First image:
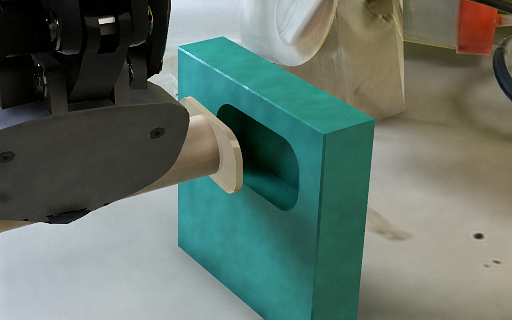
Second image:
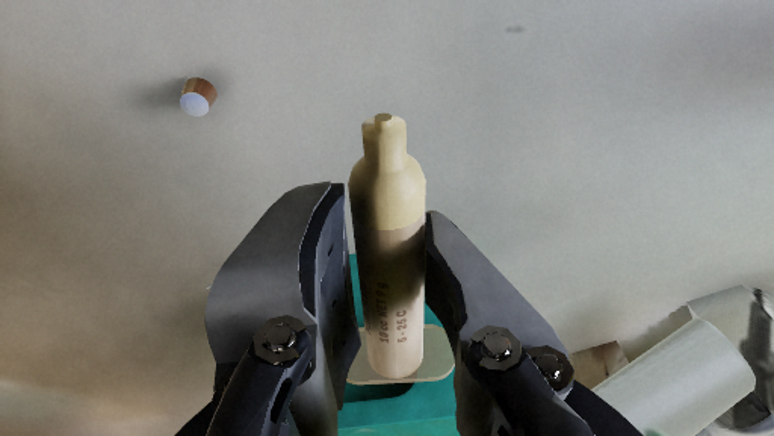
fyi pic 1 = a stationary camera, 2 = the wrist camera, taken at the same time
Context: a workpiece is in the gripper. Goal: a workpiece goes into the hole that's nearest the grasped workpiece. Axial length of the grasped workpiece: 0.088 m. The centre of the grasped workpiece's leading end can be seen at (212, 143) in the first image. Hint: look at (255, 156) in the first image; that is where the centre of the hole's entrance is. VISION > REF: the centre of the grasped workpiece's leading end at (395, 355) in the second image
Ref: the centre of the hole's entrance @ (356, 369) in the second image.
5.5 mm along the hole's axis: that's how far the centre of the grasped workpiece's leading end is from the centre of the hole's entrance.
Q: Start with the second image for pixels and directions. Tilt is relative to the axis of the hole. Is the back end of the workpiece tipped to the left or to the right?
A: right
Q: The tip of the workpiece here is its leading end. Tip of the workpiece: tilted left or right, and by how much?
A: Left by 8°
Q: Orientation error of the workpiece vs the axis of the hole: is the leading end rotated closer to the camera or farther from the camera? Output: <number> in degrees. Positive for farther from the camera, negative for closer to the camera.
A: -1
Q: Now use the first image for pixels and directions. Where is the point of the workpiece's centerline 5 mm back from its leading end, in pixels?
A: (197, 146)
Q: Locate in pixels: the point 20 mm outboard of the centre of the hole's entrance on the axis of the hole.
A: (198, 173)
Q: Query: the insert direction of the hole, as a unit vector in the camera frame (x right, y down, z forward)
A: [0.81, -0.24, 0.53]
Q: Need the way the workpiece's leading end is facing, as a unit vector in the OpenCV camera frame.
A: [0.88, -0.24, 0.42]
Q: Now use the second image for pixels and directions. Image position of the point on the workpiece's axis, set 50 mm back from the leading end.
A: (389, 246)
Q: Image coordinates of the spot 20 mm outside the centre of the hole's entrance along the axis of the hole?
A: (343, 337)
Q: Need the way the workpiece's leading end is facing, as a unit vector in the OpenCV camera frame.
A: [0.04, 0.76, 0.65]
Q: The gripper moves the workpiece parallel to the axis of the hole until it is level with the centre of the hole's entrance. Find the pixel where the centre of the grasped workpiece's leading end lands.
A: (397, 363)
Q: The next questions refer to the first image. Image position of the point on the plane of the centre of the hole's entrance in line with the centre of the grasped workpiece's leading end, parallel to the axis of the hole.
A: (227, 138)
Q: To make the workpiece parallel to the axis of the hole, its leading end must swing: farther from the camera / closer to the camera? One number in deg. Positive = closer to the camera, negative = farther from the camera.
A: -7
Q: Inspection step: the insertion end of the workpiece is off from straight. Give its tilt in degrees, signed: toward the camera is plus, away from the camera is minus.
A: 7°
